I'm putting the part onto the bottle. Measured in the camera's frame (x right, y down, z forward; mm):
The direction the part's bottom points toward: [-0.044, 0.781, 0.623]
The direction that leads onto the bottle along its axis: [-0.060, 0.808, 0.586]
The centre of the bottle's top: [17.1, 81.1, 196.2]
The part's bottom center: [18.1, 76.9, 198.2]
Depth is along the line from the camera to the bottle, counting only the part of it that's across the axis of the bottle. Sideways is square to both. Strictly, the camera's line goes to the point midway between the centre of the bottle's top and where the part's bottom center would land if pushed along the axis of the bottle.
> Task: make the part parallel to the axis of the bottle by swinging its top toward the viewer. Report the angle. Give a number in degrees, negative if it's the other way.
-3
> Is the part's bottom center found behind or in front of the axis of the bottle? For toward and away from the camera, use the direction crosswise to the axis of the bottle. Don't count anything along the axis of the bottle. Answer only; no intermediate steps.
behind
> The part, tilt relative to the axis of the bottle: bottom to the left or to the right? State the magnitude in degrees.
0 degrees
